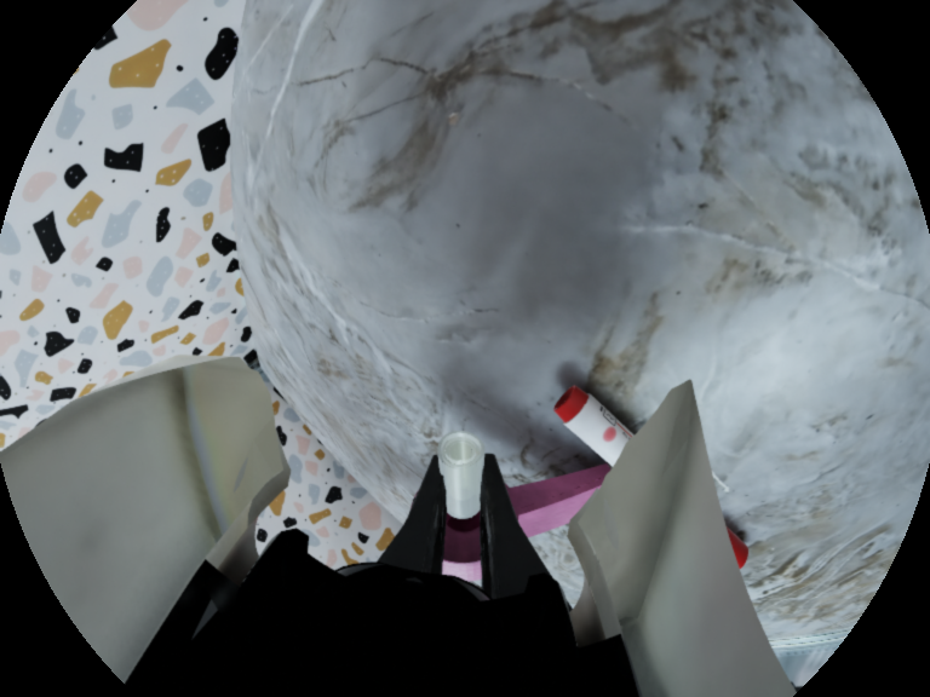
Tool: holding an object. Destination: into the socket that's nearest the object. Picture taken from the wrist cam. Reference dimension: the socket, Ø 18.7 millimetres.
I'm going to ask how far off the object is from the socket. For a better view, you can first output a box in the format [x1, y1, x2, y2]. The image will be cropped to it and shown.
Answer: [390, 410, 540, 560]
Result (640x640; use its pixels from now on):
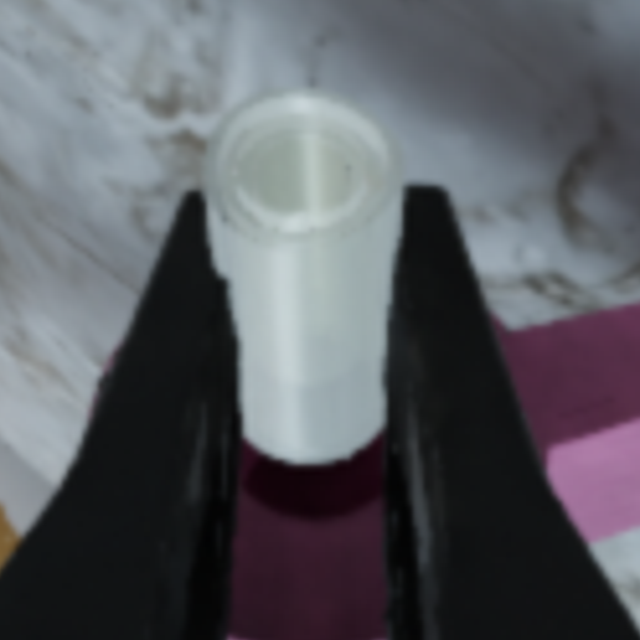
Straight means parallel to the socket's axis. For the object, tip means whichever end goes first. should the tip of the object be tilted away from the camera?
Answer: yes
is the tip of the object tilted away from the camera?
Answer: no
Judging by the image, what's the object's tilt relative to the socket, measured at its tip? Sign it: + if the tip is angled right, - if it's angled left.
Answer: -2°
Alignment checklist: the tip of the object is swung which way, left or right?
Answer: left
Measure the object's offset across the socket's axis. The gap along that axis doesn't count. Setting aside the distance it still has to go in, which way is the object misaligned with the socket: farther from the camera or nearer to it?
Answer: Nearer
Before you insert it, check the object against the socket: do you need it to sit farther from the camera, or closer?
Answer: Farther
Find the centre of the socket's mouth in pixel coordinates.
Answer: (315, 435)
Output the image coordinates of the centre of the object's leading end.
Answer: (310, 392)
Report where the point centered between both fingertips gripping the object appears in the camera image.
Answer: (310, 228)
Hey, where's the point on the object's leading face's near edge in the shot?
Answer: (317, 464)
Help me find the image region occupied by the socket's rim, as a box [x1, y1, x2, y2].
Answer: [224, 355, 408, 519]
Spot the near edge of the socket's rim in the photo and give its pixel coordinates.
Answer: (324, 519)
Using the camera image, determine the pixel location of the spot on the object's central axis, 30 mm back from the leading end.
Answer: (303, 210)
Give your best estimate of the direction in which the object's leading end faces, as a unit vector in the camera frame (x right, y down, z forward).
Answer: [0.01, 0.82, 0.58]
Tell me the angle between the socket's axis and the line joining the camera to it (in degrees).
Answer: 22°
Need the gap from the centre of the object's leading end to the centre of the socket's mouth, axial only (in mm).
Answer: 15 mm
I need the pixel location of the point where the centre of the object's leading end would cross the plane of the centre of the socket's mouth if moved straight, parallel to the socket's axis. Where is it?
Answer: (316, 449)
